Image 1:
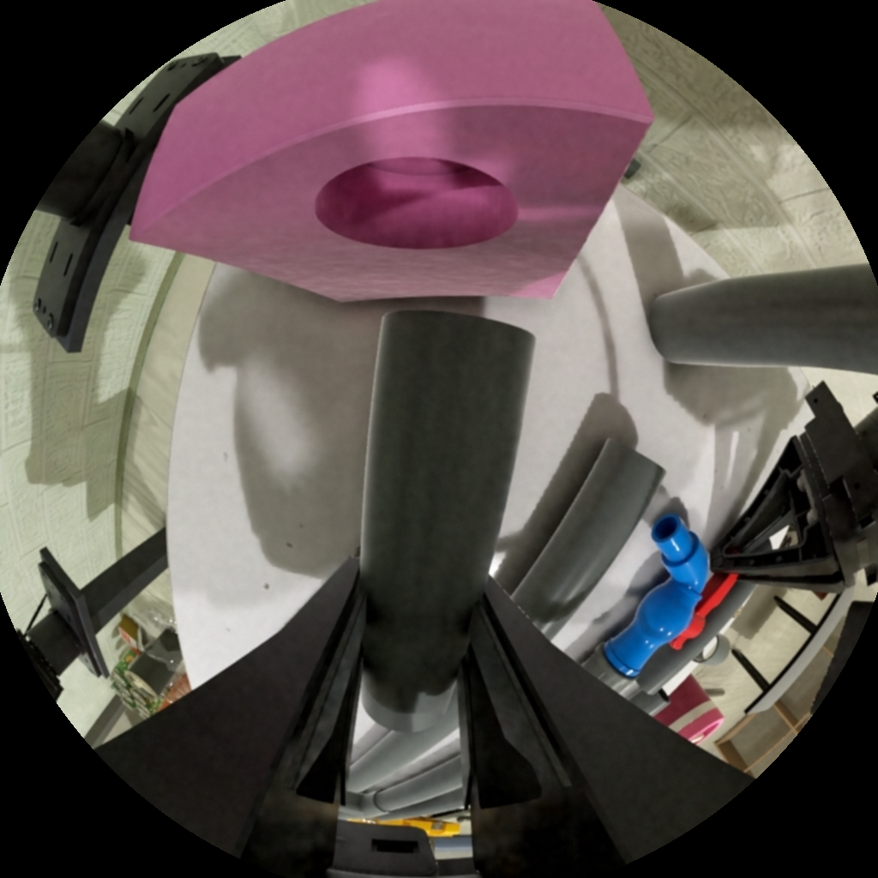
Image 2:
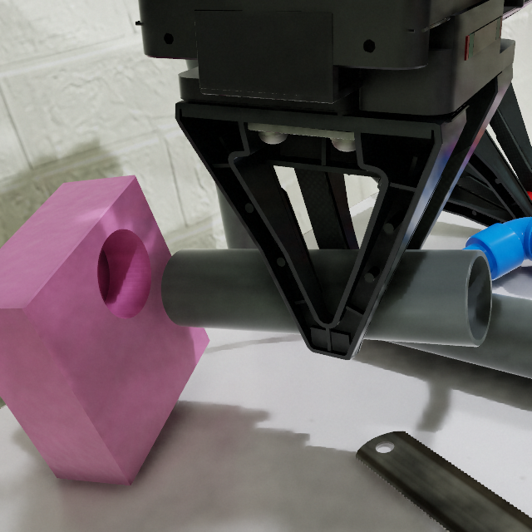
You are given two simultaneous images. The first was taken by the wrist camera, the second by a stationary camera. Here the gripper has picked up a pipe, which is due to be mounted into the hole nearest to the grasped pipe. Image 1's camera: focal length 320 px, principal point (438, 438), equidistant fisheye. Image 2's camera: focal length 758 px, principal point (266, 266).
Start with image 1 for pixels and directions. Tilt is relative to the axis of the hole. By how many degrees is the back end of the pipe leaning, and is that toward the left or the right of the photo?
6.4°, toward the left.
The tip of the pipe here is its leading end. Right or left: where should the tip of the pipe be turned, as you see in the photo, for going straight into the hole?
left
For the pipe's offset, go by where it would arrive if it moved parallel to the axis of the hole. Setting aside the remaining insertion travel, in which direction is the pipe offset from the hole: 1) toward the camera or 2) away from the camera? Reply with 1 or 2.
2
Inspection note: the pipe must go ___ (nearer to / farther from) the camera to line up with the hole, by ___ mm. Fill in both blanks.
Nearer to, 9 mm
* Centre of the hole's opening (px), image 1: (416, 214)
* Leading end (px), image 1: (459, 326)
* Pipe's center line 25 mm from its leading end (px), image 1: (439, 466)
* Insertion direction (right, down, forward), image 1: [0.03, -0.98, -0.21]
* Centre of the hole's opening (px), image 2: (125, 273)
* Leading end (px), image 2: (185, 287)
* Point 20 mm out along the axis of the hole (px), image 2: (176, 271)
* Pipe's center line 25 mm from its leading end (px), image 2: (247, 289)
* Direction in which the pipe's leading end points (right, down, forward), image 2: [-0.86, -0.01, 0.52]
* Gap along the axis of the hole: 16 mm
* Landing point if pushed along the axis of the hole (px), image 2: (144, 288)
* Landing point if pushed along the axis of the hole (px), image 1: (461, 239)
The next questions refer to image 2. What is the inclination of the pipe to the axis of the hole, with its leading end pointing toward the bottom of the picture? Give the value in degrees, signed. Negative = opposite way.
-3.1
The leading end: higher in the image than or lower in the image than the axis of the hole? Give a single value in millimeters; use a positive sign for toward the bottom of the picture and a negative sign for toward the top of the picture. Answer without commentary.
5
